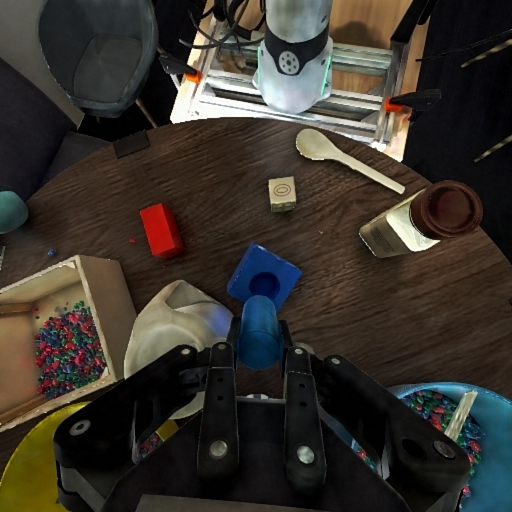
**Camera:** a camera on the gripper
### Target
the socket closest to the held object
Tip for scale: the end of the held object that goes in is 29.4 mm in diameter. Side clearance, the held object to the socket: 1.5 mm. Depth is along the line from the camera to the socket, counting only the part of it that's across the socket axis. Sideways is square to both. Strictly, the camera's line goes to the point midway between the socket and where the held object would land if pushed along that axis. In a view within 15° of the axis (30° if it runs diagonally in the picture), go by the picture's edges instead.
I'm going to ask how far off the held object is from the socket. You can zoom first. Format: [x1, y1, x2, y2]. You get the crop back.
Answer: [180, 280, 320, 420]
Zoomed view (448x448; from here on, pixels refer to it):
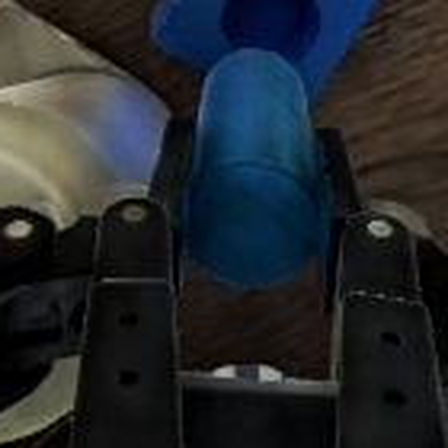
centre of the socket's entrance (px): [270, 23]
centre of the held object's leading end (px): [253, 95]
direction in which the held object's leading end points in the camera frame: [0.03, -0.21, 0.98]
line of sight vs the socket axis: 21°
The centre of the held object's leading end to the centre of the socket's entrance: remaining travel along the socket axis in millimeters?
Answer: Can't tell exactly at this size: roughly 10 to 34 mm. A closer look would settle it.
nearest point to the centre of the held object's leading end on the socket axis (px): [282, 49]
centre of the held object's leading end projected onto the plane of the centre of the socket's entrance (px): [244, 65]
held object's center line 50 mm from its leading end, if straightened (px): [284, 194]
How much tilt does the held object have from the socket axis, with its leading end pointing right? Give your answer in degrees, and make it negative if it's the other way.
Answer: 8
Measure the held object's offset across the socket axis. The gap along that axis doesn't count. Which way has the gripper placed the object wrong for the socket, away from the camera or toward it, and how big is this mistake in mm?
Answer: Away from the camera, 9.9 mm.
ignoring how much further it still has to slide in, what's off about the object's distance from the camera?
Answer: it's too far
